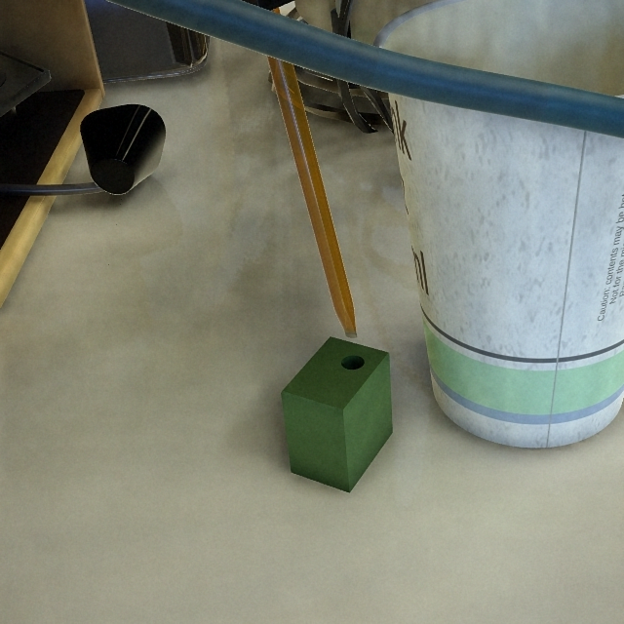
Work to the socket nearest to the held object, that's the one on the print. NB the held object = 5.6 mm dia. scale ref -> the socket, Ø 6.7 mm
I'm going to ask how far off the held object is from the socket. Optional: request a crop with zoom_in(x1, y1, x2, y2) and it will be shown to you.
zoom_in(270, 250, 410, 390)
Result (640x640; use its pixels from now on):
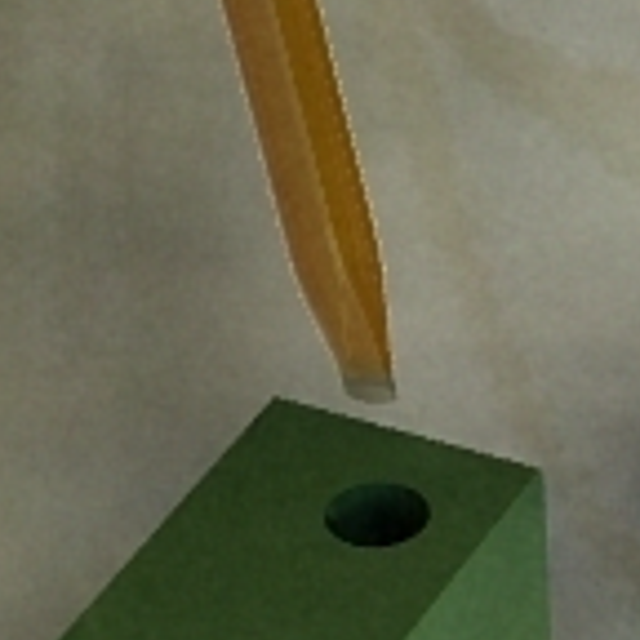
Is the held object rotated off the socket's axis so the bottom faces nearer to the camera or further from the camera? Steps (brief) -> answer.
If it were straight, the held object would be seen about 54° from end-on
It's seen about 56° from end-on
Its top leans 56 - 54 = 2° further from the camera, so its bottom points nearer to the camera
So: Nearer
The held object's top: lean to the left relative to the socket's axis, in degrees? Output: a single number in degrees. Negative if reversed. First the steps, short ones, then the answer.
Bottom at [371, 394]
20 mm back along its center line: [300, 121]
If it were straight, that would be at [351, 120]
The difference has a component of 51.4 px to the left
At about 16.97 px/mm, that's 51.4 / 16.97 = 3.0 mm
Its top leans asin(3.0 / 20) = 9° that way, so its bottom points to the right
So: 9
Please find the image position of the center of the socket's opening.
[376, 514]
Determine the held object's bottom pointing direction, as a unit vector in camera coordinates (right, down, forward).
[0.23, 0.82, 0.53]
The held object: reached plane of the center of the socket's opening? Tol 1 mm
No
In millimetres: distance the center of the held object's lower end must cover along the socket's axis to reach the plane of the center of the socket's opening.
9.9 mm
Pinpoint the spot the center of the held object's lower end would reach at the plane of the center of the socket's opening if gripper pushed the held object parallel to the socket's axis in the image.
[379, 521]
